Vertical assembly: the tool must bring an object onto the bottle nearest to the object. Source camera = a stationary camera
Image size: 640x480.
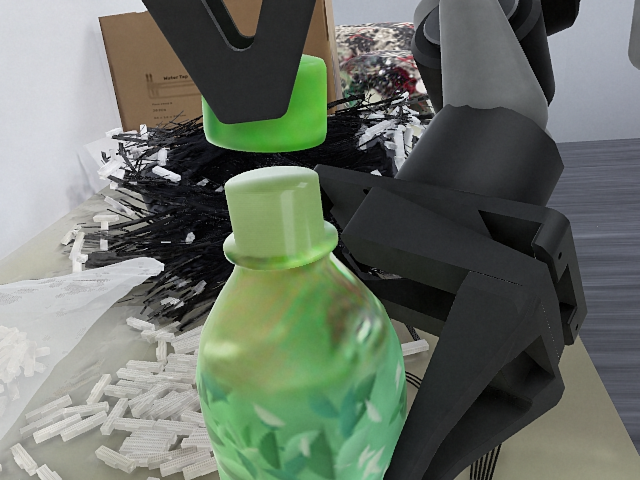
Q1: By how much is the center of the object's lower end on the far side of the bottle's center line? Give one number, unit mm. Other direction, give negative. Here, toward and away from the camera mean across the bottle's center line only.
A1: 0.6

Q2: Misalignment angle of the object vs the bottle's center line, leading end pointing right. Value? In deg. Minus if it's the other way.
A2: -7

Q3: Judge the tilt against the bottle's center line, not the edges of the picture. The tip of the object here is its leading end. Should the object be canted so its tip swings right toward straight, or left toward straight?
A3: Right
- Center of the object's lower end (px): (266, 136)
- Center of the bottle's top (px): (271, 180)
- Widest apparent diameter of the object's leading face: 121 px
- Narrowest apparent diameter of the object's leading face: 29 px
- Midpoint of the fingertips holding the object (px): (256, 107)
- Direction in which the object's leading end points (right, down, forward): [-0.03, 0.91, 0.41]
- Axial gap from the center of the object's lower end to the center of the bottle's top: 11.2 mm
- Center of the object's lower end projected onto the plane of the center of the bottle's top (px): (272, 179)
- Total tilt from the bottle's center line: 7°
